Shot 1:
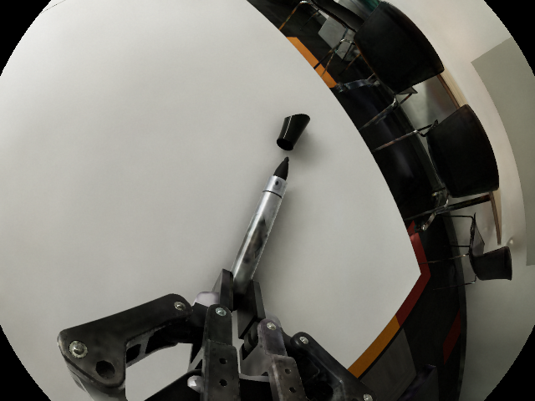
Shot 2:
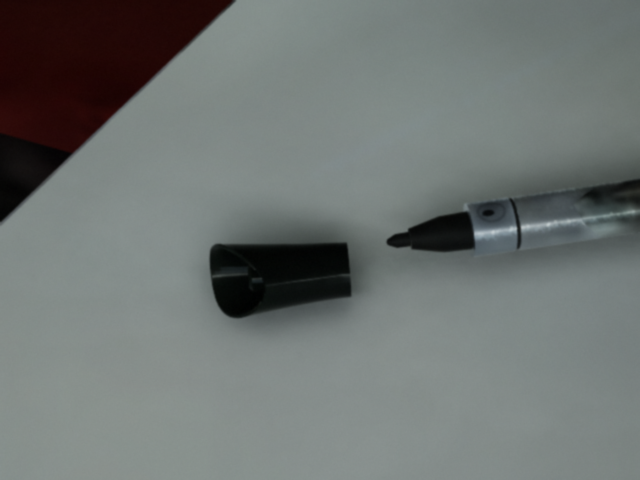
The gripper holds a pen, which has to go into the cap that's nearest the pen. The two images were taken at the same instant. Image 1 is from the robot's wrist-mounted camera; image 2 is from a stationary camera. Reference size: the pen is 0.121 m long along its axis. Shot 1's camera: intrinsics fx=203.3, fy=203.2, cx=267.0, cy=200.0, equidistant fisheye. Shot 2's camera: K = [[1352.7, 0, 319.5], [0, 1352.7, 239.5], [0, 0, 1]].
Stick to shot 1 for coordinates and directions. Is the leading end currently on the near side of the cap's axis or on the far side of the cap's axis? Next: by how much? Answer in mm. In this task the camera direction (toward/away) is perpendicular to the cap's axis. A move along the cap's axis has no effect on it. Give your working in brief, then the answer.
Shot 1: leading end at (287, 156), cap at (284, 144)
Shot 2: leading end at (386, 242), cap at (348, 269)
Let g be the gap along the axis, d the offset away from shot 1's camera, and s the offset to the right in shot 1
s ≈ 6.8 mm
In shot 1 it looks 7.6 mm out along the axis: 0.81 g + 0.58 d - 0.01 s = 7.6
In shot 2 it looks 11.1 mm out along the axis: 1.0 g - 0.02 d - 0.02 s = 11.1
Solving: g = 11.2 mm, d = -2.4 mm
So: Near side, 2.4 mm
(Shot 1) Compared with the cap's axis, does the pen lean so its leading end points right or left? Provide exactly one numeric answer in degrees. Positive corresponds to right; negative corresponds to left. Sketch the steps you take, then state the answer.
Leading end at (287, 156)
50 mm back along its center line: (265, 212)
If it were straight, that would be at (260, 210)
The difference has a component of 6.2 px right
At about 1.41 px/mm, that's 6.2 / 1.41 = 4.4 mm
Its back end leans asin(4.4 / 50) = 5° that way, so its leading end points left
So: -5
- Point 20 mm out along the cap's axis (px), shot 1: (275, 162)
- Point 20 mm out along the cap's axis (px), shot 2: (419, 264)
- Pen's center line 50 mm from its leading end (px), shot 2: (558, 217)
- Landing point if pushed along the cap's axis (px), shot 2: (346, 245)
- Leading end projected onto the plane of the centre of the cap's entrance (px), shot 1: (292, 146)
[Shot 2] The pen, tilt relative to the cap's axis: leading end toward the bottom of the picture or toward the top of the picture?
Down
